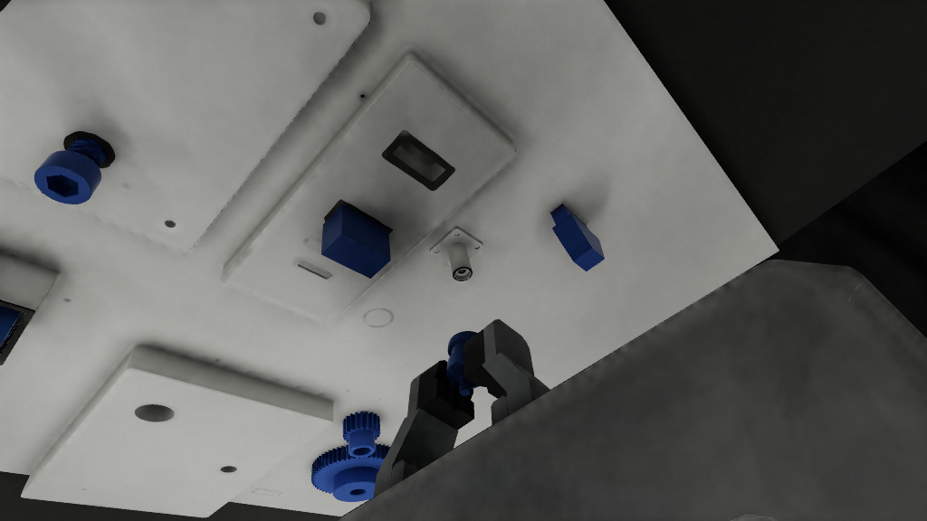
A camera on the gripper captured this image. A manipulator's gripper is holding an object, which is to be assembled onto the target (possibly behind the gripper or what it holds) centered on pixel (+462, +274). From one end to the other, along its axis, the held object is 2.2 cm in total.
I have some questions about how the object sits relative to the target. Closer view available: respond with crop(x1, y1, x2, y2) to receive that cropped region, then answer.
crop(380, 220, 580, 420)
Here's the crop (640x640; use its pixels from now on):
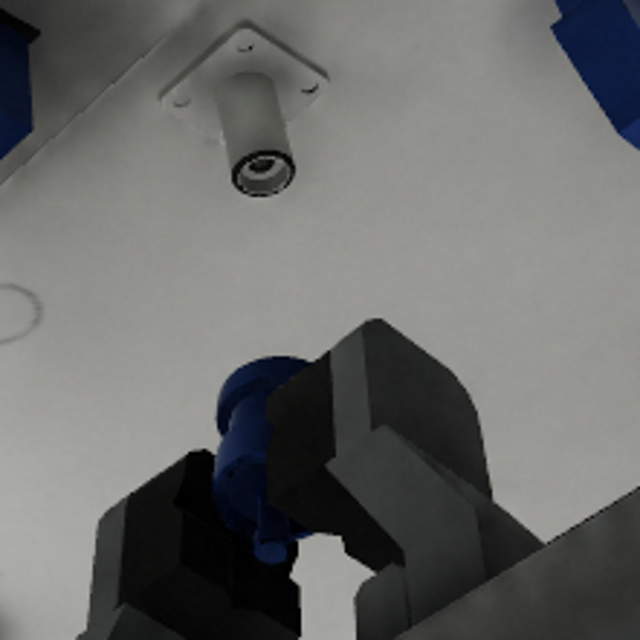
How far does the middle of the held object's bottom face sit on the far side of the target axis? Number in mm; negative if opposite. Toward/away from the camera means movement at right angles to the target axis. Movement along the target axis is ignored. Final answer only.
3
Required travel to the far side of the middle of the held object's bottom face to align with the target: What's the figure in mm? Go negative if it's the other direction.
-3
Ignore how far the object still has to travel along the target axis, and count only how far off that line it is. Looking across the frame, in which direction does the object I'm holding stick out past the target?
To the left.
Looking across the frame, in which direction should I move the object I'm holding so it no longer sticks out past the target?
To the right.
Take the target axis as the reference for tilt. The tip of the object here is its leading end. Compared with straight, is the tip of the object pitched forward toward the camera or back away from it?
The tip is pitched back away from the camera.
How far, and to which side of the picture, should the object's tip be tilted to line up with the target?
9.8° to the left
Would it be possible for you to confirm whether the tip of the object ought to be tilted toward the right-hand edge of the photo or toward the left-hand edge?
It ought to be tilted toward the left-hand edge.
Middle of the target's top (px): (264, 176)
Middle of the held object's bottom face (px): (281, 402)
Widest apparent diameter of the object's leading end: 129 px
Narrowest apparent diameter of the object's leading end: 97 px
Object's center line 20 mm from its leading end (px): (275, 534)
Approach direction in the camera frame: [-0.17, -0.69, 0.70]
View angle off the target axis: 47.1 degrees
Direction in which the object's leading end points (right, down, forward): [0.04, -0.53, 0.85]
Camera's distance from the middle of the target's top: 19.5 cm
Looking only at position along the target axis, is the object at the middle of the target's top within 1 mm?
No
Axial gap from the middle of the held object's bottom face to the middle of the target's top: 33 mm
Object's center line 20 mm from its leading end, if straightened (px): (314, 557)
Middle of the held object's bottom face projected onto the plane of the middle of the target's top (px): (238, 197)
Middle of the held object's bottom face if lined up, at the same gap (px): (311, 381)
